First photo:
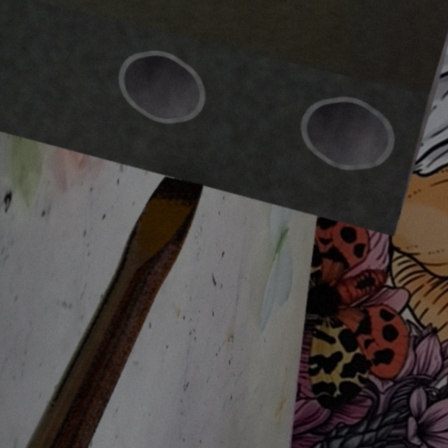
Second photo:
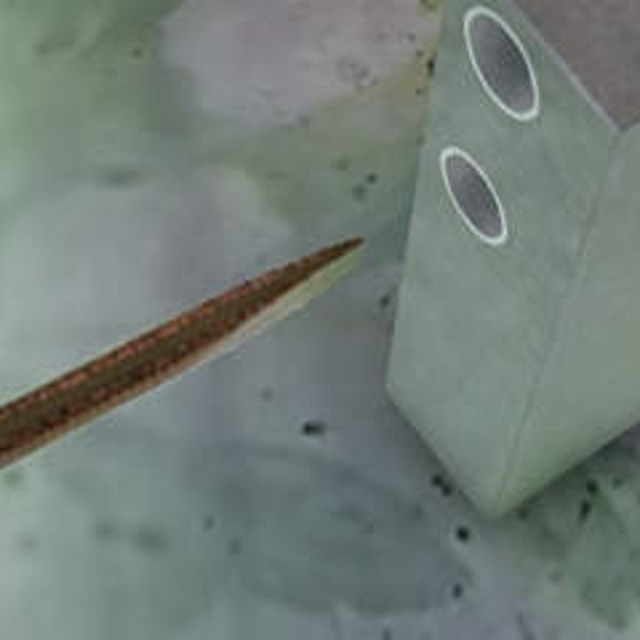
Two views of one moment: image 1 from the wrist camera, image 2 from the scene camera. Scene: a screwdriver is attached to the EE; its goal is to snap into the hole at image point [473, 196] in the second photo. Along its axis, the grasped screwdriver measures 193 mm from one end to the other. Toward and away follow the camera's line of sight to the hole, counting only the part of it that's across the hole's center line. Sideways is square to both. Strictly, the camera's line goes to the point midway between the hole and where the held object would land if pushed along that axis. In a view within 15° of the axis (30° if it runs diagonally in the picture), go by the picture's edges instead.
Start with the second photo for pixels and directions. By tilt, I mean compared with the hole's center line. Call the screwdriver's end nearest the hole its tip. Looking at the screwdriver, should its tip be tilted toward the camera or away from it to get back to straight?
toward
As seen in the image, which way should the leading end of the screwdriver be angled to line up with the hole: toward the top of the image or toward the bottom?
top
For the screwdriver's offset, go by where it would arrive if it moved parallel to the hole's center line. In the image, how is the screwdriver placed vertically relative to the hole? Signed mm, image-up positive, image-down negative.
+1.3 mm
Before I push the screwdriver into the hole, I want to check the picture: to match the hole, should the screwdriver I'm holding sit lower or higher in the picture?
lower
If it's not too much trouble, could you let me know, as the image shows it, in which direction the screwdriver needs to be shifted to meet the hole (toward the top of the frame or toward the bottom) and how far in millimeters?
Toward the bottom of the frame, 1.3 mm
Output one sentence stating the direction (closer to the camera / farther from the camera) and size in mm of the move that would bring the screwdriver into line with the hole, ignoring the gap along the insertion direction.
Move it 9.1 mm farther from the camera.
